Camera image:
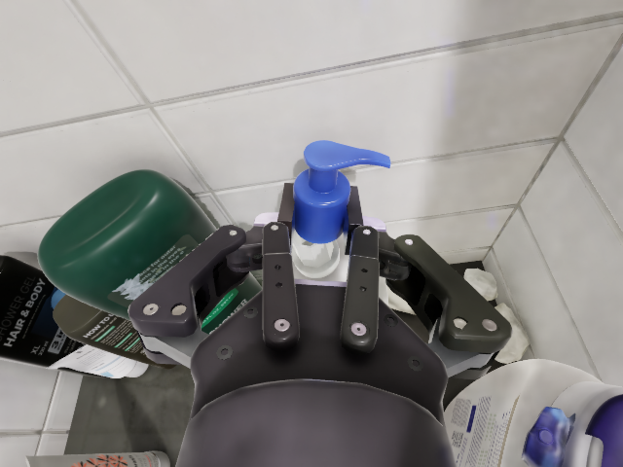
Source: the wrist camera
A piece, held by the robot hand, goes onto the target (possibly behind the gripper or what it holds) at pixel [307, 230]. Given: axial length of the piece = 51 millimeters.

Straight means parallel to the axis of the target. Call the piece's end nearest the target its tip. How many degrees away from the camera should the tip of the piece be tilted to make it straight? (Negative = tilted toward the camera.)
6°
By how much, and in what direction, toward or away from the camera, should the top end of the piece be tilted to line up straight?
6° toward the camera
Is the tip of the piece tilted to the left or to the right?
The tip is tilted to the left.
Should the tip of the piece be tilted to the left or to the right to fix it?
The tip should be tilted to the right.
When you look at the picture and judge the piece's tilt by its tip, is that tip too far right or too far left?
The tip is too far left.
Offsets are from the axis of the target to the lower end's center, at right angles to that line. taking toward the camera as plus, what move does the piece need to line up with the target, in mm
-2 mm
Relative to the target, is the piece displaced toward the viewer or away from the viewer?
Toward the viewer
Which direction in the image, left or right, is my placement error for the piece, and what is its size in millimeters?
Right, 8 mm
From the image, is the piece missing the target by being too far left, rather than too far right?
No
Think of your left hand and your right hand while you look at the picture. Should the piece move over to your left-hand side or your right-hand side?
It should move over to the left-hand side.
